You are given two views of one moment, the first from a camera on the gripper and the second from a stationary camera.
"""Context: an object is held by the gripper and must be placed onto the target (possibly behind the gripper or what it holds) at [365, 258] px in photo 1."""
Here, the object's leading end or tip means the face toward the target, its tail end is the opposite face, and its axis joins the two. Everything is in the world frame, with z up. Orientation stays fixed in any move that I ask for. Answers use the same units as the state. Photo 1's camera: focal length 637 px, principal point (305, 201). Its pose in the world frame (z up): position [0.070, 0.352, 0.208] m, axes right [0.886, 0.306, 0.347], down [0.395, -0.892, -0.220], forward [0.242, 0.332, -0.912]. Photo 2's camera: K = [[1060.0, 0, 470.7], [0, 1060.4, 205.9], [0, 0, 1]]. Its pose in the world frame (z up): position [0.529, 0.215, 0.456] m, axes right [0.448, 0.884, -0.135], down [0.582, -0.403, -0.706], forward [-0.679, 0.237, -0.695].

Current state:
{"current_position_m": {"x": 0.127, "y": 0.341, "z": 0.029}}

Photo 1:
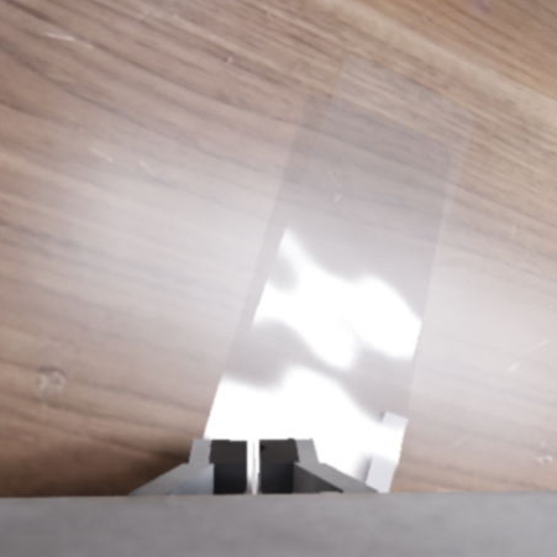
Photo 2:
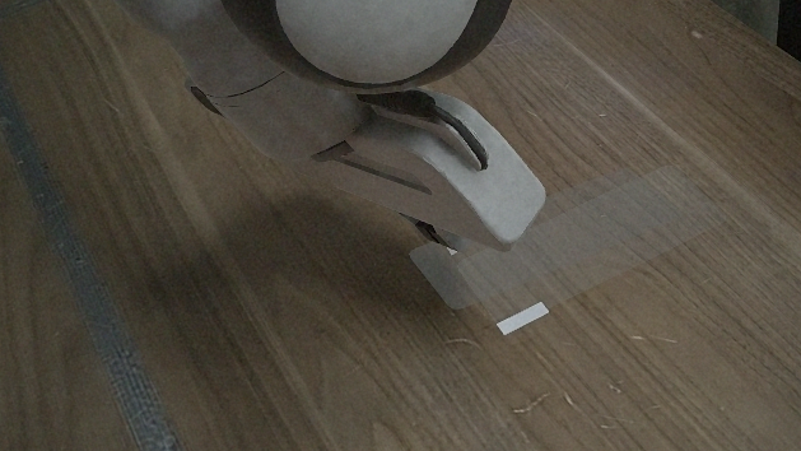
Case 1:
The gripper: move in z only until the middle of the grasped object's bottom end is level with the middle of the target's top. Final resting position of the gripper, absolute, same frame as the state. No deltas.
{"x": 0.127, "y": 0.341, "z": 0.016}
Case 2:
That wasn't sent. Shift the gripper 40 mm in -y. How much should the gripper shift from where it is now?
{"x": 0.000, "y": -0.040, "z": 0.000}
